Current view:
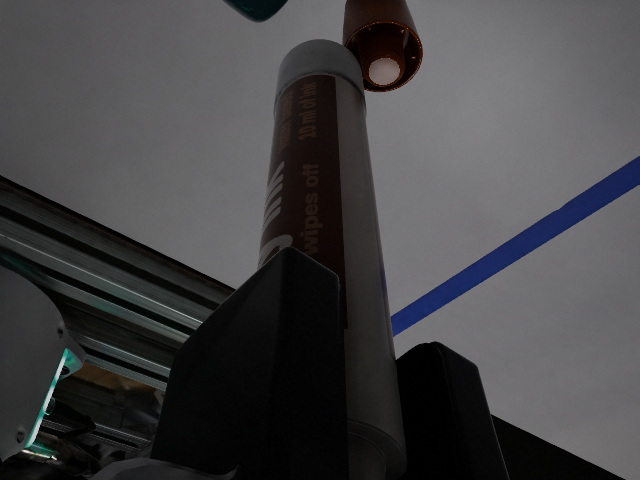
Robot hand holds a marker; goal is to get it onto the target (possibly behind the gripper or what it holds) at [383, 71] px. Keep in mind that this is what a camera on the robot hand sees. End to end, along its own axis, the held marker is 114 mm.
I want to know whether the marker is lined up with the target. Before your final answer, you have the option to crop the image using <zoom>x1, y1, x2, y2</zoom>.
<zoom>210, 0, 460, 250</zoom>
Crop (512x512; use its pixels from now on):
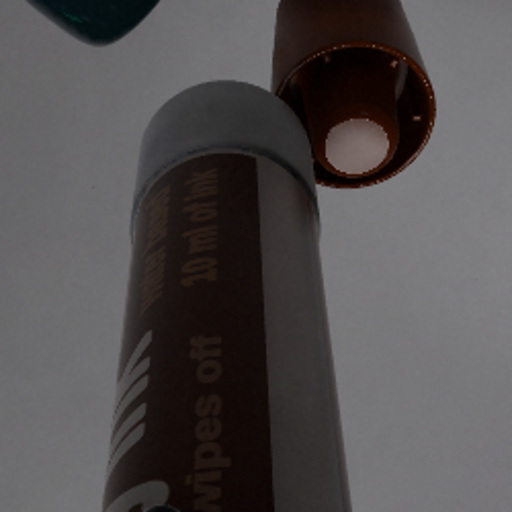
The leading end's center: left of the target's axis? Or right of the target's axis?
Left
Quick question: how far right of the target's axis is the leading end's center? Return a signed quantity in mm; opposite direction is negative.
-13.8
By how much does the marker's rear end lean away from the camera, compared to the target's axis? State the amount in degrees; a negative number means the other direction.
-9
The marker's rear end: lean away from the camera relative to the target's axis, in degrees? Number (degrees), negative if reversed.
-9
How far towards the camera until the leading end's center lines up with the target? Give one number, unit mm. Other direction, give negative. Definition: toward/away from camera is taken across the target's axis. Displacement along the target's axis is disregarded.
-1.4
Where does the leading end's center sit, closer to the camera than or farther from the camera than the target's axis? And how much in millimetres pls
1.4 mm closer
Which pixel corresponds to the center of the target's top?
(356, 146)
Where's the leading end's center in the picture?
(225, 163)
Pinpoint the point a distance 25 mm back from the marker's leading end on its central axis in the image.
(225, 280)
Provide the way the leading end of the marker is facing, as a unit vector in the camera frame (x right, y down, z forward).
[0.00, -0.61, 0.79]
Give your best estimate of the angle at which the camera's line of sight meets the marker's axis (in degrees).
24
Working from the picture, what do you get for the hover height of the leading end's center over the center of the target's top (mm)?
3.3
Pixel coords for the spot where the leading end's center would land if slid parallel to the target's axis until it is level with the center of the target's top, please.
(225, 145)
